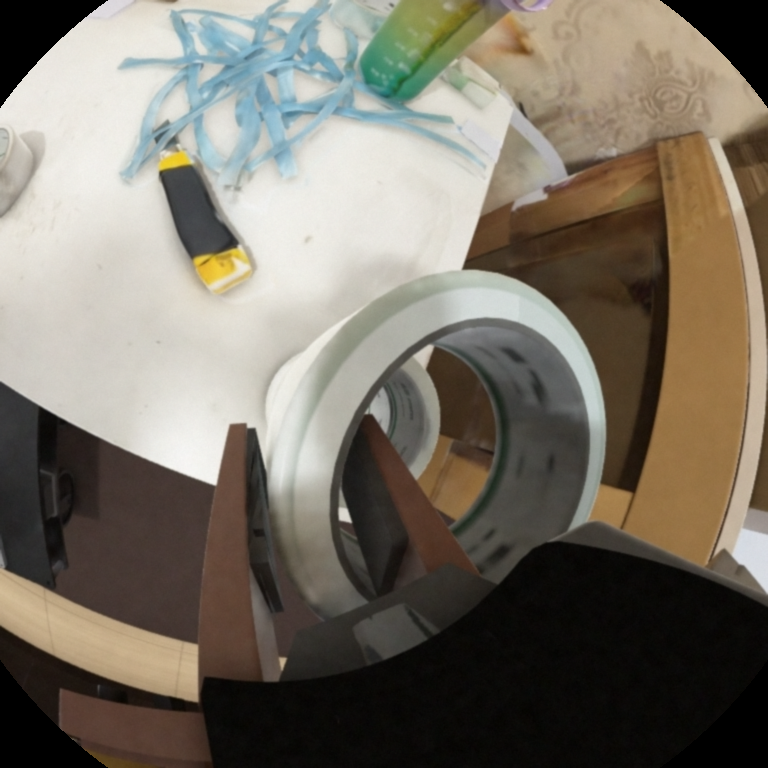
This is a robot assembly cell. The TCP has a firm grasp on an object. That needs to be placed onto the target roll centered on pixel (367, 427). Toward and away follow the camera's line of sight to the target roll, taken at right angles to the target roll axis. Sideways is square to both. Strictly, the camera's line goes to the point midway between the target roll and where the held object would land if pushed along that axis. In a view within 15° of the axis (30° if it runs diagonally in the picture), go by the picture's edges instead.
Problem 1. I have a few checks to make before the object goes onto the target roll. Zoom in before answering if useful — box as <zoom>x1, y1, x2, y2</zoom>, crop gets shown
<zoom>150, 230, 560, 640</zoom>
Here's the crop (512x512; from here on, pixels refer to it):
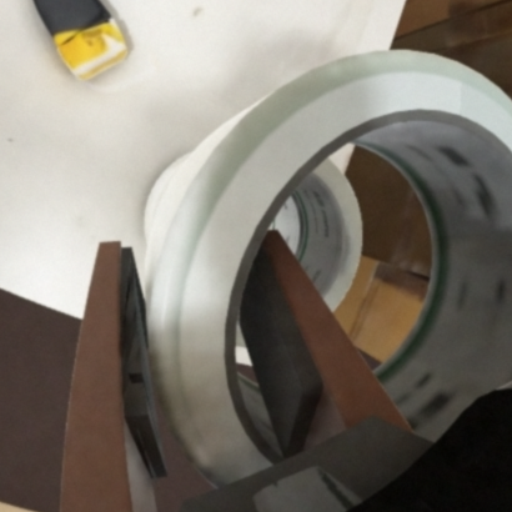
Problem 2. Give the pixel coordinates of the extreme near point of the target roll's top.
(172, 197)
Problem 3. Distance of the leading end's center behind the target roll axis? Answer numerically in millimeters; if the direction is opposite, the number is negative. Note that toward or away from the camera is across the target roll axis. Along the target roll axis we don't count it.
-17
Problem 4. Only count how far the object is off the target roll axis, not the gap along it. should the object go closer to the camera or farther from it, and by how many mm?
farther from the camera, 17 mm
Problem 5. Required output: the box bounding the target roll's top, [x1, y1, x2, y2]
[160, 135, 363, 349]
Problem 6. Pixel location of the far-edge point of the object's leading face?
(443, 325)
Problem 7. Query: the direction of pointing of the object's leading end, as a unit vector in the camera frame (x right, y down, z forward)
[-0.36, -0.03, 0.93]
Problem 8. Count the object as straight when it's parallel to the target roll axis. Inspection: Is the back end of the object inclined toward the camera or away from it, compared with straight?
The back end is inclined 5° toward the camera.
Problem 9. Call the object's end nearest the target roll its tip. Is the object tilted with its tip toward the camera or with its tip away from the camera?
It's tilted 5° with its tip away from the camera.
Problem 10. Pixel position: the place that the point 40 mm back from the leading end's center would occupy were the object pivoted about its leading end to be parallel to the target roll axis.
(424, 317)
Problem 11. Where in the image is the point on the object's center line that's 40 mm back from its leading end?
(414, 313)
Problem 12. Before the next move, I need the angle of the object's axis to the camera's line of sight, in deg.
29°
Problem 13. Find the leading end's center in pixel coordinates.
(329, 274)
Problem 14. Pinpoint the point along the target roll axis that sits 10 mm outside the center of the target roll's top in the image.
(280, 251)
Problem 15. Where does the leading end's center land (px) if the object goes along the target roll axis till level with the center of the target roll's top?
(242, 233)
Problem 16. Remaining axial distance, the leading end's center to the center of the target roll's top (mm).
79 mm
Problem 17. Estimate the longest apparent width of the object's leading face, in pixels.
342 px
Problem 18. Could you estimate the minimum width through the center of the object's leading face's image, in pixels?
307 px
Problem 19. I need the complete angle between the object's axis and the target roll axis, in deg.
5°
